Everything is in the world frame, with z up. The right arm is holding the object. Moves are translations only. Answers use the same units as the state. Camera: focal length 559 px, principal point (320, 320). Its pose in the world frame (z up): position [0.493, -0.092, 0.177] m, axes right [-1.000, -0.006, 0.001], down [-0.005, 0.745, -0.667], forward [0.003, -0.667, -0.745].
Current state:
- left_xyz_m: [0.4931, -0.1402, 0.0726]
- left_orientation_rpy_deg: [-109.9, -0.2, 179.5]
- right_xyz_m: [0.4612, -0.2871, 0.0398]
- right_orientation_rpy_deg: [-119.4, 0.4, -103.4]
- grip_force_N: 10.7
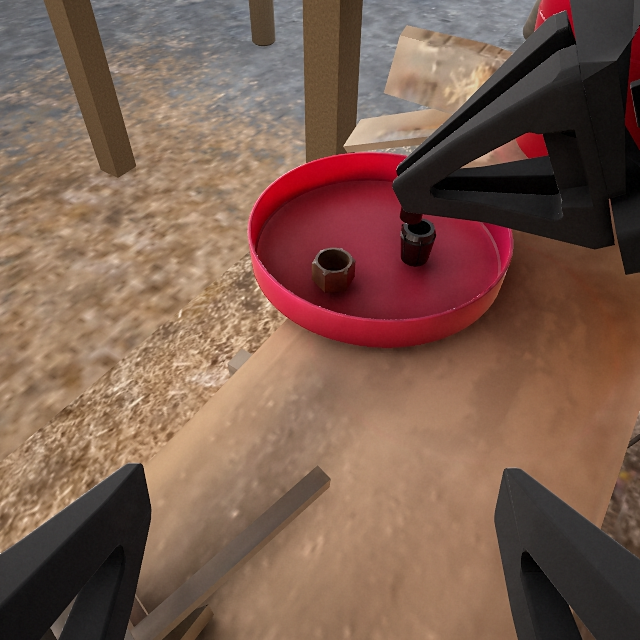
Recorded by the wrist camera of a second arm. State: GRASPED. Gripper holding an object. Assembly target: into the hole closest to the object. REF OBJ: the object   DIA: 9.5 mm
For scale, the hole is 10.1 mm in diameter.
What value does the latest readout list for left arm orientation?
[-109.9, -0.2, 179.5]

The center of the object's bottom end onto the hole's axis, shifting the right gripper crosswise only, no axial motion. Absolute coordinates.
[0.4564, -0.2886, 0.0398]

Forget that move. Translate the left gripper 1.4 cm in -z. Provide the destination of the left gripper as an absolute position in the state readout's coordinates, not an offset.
[0.4931, -0.1402, 0.0586]
